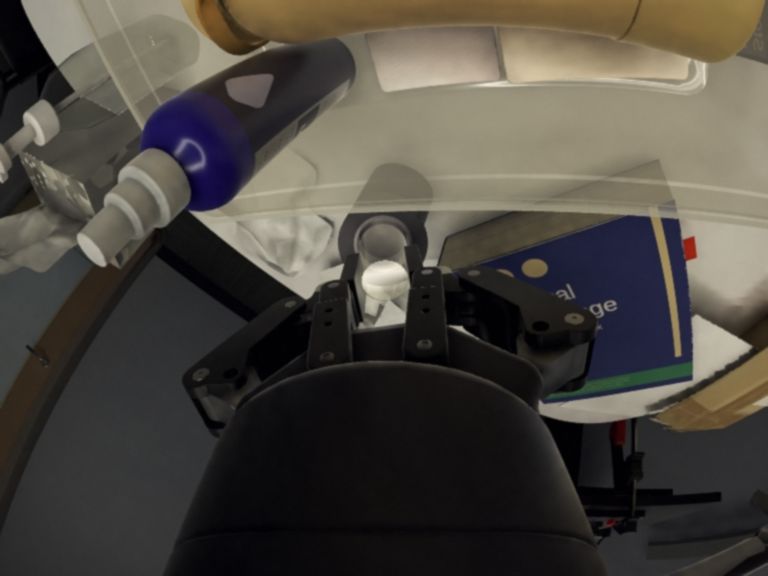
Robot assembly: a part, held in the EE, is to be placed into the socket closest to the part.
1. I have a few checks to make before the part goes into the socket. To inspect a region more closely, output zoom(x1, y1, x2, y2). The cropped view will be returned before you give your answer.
zoom(300, 190, 420, 310)
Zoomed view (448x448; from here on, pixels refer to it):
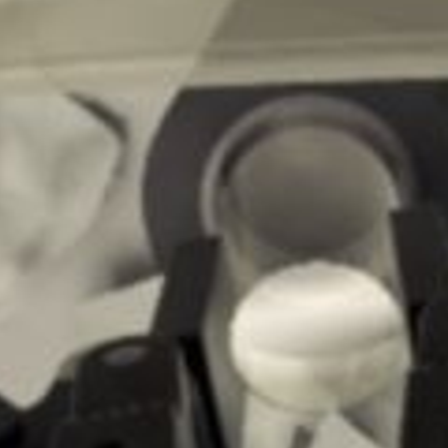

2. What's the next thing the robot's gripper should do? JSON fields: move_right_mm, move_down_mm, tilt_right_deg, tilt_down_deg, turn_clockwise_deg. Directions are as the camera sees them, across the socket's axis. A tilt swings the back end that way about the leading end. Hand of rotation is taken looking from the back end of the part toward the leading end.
{"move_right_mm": 0.0, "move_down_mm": 0.3, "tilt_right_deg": -2, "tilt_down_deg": -11, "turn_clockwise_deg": 0}

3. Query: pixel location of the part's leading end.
[309, 207]

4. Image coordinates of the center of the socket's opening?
[309, 202]

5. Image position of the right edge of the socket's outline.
[407, 202]

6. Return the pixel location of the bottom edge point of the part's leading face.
[309, 284]

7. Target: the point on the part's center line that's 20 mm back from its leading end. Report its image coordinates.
[313, 269]

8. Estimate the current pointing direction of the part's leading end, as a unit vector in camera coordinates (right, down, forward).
[-0.03, -0.53, 0.85]

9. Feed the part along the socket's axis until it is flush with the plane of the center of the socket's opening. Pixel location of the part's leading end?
[309, 200]
